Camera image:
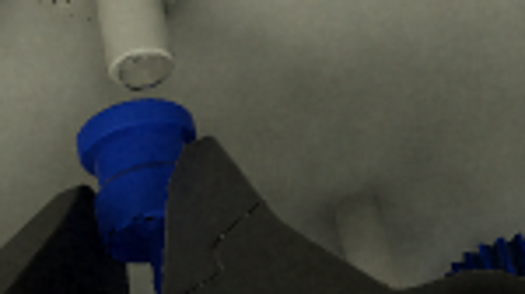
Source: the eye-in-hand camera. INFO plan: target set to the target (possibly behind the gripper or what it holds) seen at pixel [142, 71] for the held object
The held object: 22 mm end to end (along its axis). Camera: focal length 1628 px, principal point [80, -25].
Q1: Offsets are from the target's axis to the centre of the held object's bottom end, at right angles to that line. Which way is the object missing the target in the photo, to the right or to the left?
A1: It's missing it to the left.
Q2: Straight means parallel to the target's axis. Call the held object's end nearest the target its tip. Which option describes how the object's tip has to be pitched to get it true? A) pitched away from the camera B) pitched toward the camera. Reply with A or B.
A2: A
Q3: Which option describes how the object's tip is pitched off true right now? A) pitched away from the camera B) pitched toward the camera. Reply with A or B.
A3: B
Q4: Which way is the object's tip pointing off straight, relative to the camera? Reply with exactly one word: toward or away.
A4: toward
